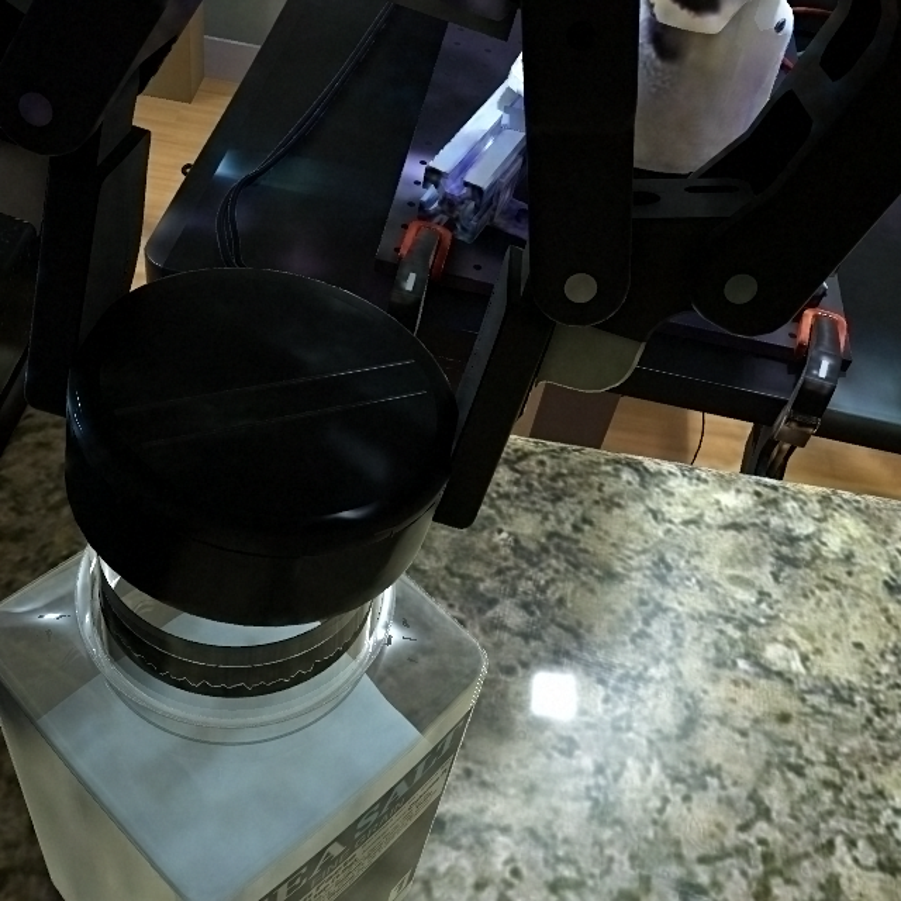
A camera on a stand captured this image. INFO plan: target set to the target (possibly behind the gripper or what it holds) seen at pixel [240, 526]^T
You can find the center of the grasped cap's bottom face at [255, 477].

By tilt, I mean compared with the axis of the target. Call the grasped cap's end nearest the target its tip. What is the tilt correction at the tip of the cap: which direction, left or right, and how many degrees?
Right, 7°
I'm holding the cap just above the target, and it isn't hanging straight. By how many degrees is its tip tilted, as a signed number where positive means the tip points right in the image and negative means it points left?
-7°
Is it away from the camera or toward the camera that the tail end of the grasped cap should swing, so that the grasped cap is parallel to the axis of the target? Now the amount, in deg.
toward, 1 degree
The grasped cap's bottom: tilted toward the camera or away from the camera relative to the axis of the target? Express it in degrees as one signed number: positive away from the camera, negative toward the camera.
-1
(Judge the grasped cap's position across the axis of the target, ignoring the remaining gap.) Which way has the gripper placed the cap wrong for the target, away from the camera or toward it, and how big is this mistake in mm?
Toward the camera, 4 mm.
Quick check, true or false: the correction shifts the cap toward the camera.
False
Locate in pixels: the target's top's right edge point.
[387, 528]
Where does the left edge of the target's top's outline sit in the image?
[86, 525]
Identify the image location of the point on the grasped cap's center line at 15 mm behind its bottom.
[270, 408]
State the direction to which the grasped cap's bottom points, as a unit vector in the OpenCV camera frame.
[-0.27, 0.67, 0.69]
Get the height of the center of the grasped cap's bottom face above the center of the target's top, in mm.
17 mm
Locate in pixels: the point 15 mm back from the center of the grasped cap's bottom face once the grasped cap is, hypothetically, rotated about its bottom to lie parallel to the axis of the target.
[257, 409]
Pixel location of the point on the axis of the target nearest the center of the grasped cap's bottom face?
[242, 457]
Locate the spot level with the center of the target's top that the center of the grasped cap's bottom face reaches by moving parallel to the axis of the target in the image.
[253, 545]
